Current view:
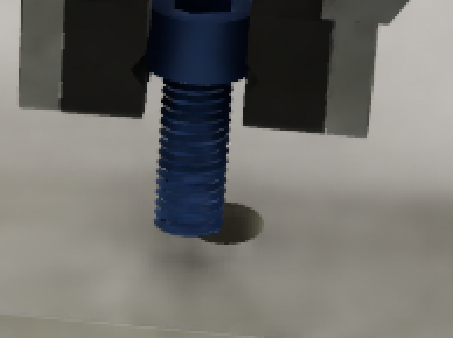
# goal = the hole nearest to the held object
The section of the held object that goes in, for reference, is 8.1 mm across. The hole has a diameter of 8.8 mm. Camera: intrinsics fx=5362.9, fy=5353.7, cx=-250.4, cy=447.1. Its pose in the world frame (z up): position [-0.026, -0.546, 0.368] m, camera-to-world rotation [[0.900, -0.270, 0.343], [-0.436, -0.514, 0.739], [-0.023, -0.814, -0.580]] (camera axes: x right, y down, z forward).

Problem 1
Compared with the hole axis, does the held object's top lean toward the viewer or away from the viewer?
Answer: away

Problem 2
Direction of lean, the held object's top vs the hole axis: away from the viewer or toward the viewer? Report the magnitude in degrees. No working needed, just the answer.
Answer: away, 11°

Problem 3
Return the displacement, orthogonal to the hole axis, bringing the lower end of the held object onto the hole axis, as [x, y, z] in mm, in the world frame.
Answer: [7.2, 3.8, 0.0]

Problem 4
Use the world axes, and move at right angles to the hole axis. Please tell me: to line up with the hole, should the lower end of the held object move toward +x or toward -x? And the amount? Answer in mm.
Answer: +x, 7.2 mm

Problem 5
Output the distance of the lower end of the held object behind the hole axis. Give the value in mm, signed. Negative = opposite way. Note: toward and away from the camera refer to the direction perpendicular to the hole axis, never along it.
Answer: -6.9

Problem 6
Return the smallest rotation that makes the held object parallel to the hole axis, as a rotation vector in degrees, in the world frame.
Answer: [9, -7, 0]
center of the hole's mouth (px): (225, 222)
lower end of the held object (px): (188, 225)
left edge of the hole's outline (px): (187, 221)
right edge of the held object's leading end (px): (224, 227)
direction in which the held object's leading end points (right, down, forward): [-0.03, 0.91, 0.42]
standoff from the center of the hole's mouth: 3.9 mm
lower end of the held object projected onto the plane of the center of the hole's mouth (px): (187, 253)
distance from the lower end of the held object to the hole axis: 8.2 mm
